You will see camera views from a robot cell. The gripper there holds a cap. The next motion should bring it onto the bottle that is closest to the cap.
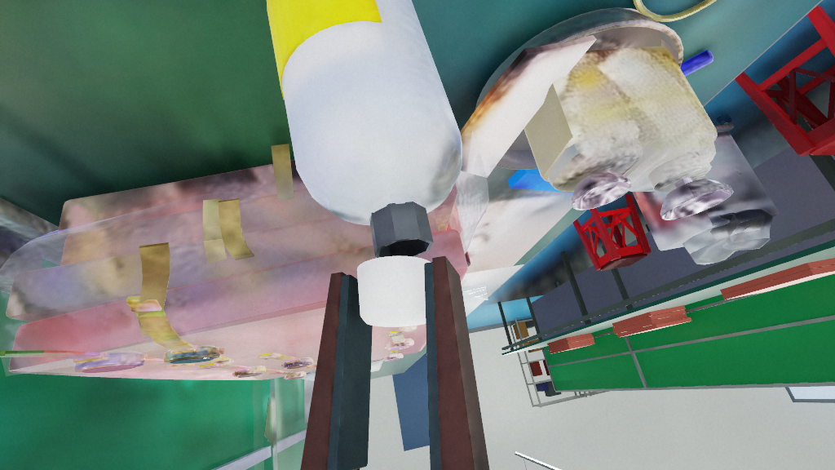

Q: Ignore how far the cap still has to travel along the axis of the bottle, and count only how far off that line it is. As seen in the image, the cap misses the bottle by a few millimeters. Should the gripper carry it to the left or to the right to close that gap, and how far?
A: To the right, 4.3 mm

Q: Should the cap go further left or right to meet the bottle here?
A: right

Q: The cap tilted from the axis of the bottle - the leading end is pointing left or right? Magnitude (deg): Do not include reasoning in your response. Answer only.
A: 8° right

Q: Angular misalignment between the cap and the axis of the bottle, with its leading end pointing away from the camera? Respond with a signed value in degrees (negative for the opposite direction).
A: +1

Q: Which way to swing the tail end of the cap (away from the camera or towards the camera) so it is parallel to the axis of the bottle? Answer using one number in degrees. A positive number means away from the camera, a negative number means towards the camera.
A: +1

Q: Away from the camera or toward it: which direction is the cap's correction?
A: Away from the camera.
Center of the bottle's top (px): (403, 250)
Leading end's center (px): (395, 269)
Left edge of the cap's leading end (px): (357, 271)
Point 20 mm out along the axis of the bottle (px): (413, 300)
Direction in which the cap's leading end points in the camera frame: [-0.05, -0.92, 0.39]
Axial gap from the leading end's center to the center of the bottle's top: 8.5 mm
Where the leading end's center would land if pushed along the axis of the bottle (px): (391, 247)
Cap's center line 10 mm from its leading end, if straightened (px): (400, 295)
